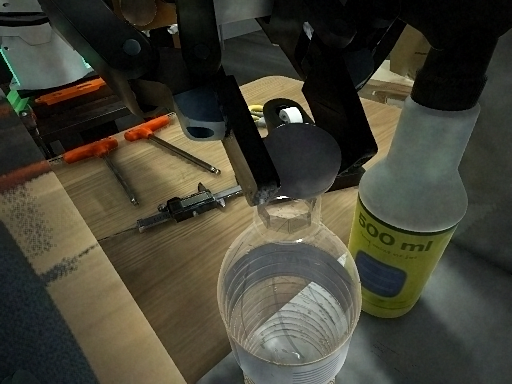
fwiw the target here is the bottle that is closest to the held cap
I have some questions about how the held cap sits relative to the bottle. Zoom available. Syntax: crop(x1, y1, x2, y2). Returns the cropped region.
crop(210, 100, 350, 240)
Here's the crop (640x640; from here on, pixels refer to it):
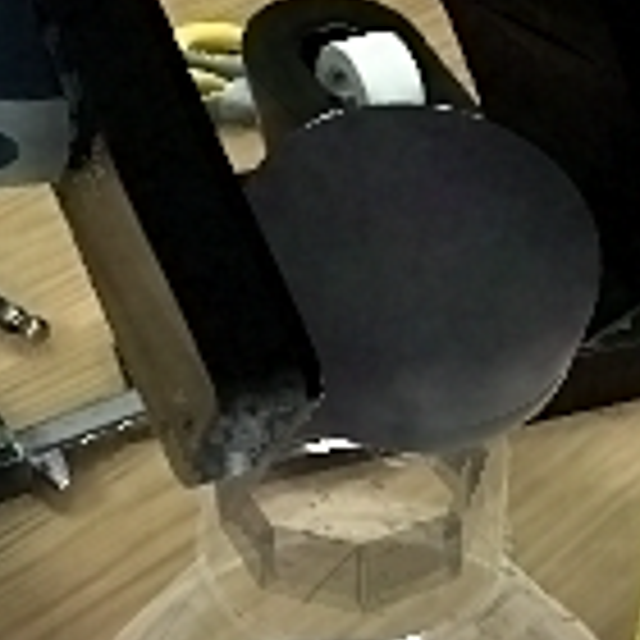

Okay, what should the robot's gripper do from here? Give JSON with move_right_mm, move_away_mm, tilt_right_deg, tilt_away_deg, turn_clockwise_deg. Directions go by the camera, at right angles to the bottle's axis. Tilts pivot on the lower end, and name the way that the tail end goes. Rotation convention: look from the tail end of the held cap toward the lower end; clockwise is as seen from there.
{"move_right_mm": -3.7, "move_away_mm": -5.7, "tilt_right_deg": -8, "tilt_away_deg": 18, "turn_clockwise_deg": 0}

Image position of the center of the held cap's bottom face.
[399, 307]

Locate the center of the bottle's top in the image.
[350, 460]

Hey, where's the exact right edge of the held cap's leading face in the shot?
[573, 321]

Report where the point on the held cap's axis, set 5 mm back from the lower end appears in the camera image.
[410, 265]

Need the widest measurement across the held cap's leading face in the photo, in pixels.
352 px

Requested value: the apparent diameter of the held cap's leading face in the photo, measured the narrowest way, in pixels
275 px

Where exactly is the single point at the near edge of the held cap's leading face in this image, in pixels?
[392, 456]

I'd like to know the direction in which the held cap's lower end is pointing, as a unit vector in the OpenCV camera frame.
[-0.04, 0.53, 0.85]

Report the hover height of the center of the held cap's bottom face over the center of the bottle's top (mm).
10 mm

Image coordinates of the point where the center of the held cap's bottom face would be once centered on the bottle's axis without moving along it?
[349, 352]

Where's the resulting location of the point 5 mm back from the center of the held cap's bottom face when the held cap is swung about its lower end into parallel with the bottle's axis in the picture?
[400, 251]

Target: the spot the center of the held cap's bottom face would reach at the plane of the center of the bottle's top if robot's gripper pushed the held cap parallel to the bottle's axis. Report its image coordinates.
[397, 414]
